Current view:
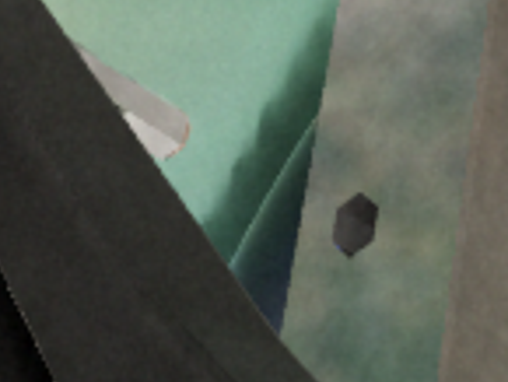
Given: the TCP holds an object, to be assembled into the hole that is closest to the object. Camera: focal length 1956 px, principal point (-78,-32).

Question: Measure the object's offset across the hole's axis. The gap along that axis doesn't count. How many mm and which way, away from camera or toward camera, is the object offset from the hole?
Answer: 2.4 mm toward the camera.
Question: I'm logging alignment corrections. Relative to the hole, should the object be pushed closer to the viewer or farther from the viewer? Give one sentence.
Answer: It should be pushed farther from the viewer.
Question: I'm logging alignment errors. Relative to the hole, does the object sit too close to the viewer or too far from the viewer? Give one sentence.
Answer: It sits too close to the viewer.
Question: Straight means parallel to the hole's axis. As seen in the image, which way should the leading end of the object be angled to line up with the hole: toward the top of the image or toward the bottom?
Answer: top
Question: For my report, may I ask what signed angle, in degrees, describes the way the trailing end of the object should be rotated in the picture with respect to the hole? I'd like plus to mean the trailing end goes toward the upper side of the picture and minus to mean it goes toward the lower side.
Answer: -4°
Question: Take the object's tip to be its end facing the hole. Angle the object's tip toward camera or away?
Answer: away
